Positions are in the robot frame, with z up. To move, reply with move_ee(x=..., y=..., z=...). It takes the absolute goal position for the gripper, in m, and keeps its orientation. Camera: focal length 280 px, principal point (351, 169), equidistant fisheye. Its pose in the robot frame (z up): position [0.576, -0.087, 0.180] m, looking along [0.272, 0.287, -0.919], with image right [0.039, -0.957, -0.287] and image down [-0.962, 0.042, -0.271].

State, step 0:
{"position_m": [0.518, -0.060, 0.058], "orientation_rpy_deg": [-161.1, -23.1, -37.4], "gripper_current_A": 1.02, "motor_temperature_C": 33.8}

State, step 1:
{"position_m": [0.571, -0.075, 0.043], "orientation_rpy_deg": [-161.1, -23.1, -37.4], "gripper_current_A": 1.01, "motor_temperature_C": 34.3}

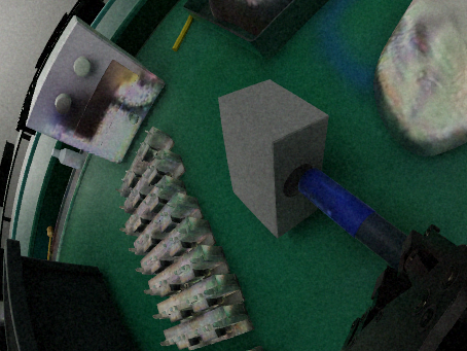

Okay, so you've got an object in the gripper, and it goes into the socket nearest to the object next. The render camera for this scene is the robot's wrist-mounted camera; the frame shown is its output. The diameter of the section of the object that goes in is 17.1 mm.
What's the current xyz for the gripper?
[0.571, -0.075, 0.043]

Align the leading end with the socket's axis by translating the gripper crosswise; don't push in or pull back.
move_ee(x=0.568, y=-0.073, z=0.045)

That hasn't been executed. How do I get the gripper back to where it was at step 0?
move_ee(x=0.518, y=-0.060, z=0.058)
